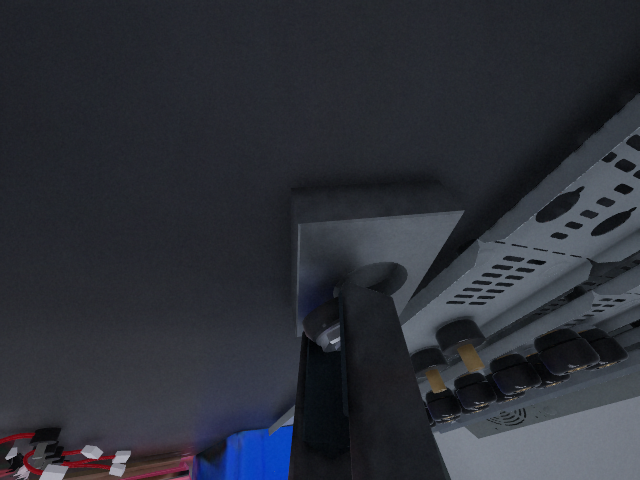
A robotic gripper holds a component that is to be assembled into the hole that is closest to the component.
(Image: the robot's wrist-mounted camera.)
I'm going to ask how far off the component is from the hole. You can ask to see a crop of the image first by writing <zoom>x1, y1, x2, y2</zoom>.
<zoom>210, 190, 450, 430</zoom>
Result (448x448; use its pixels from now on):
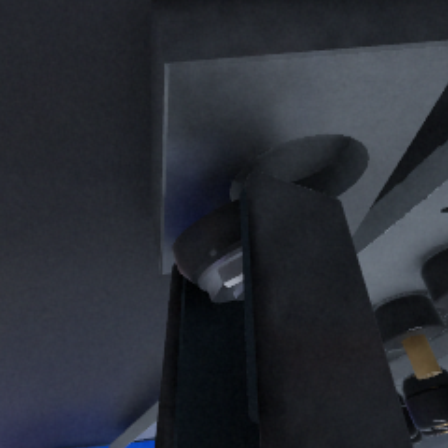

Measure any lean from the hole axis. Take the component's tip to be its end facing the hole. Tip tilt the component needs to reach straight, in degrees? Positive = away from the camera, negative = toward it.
+8°

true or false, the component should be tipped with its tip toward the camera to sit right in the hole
false

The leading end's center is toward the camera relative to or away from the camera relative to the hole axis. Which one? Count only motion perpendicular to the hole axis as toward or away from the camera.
away

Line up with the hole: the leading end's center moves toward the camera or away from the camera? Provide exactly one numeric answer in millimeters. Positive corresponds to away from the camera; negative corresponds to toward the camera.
-4.4

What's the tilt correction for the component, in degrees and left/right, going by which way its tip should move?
10° right

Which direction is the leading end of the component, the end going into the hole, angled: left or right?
left
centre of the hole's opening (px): (299, 179)
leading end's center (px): (230, 227)
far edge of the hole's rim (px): (305, 210)
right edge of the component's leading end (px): (286, 198)
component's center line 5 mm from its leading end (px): (239, 246)
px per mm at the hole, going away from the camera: 2.1
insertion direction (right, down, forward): [-0.20, -0.73, 0.66]
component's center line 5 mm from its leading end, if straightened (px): (235, 246)
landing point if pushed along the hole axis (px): (226, 210)
